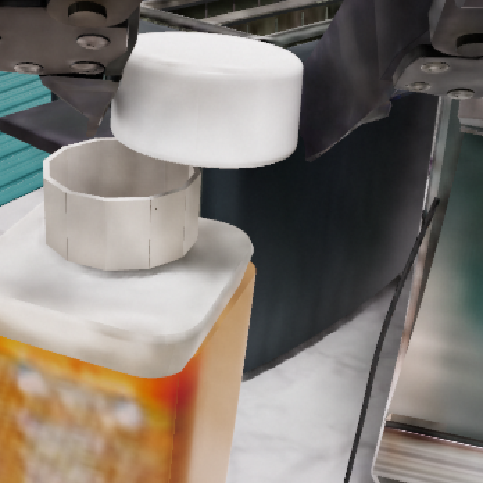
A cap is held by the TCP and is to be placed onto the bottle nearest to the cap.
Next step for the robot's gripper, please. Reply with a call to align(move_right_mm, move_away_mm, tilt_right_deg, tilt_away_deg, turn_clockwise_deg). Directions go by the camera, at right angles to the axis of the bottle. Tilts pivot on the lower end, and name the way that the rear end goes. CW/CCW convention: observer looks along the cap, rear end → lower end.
align(-18.7, 1.4, -3, -4, 0)
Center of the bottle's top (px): (120, 166)
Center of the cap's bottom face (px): (203, 138)
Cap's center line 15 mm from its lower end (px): (209, 73)
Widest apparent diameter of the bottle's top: 158 px
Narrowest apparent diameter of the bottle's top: 63 px
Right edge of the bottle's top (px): (201, 169)
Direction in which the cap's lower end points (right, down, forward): [-0.03, 0.90, 0.44]
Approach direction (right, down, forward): [0.03, 0.87, 0.50]
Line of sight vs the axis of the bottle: 66 deg
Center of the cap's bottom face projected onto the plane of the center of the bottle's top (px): (202, 171)
